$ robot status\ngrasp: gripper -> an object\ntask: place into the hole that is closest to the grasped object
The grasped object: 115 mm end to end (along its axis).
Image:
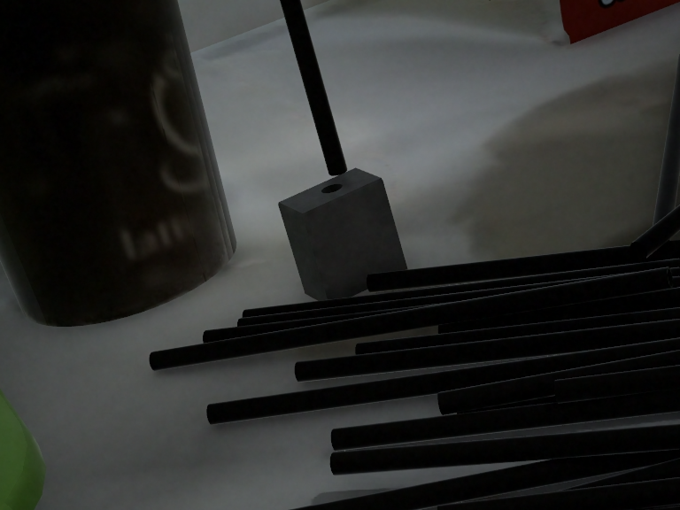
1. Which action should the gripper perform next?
Move the object 2 mm left and 1 mm to the far side. Then push it straight in.

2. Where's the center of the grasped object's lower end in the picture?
[338, 171]

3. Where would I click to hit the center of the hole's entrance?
[331, 188]

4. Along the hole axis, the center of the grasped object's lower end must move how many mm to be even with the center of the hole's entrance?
4 mm

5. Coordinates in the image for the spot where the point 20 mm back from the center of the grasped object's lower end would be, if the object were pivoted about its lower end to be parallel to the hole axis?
[314, 88]

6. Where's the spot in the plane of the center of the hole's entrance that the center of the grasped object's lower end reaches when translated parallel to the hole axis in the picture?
[342, 187]
